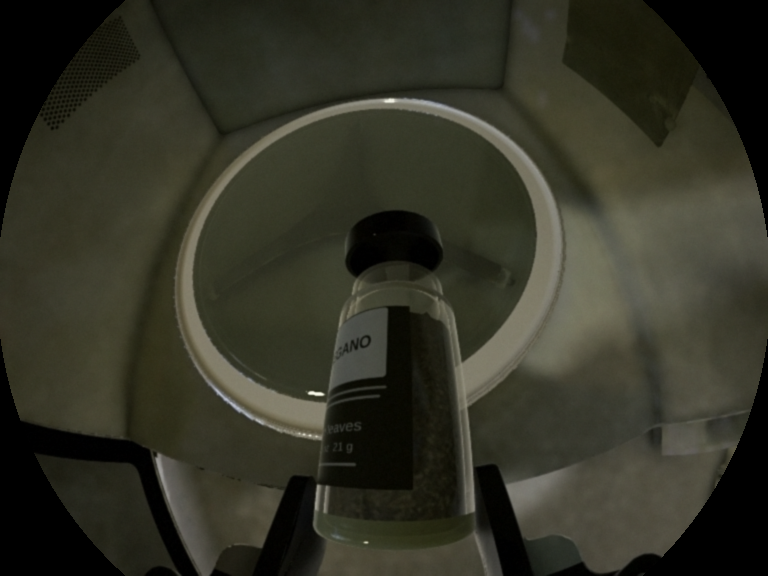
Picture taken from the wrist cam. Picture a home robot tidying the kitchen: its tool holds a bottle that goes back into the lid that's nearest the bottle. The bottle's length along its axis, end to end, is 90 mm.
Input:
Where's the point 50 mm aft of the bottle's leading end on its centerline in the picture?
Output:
(396, 412)
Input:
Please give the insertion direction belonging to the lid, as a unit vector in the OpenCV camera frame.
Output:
[-0.07, -0.89, 0.46]
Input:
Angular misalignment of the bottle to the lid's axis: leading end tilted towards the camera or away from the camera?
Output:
away
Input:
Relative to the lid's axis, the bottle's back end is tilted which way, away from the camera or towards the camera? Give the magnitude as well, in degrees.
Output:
towards, 16.9°
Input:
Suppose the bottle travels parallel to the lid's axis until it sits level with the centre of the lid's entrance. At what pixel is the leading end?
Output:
(393, 261)
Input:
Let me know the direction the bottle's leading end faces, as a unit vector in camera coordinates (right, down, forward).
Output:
[0.03, -0.72, 0.69]
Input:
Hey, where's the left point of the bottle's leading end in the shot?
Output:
(353, 296)
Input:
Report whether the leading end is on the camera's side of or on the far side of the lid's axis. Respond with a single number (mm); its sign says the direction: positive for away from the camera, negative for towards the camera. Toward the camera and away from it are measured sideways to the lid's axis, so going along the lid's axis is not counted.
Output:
-0.5
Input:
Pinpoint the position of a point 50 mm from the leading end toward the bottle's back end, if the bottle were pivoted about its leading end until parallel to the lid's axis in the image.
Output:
(408, 417)
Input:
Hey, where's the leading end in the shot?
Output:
(397, 294)
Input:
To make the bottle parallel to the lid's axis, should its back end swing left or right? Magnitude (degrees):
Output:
right, 4.1°
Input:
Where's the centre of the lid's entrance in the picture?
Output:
(394, 262)
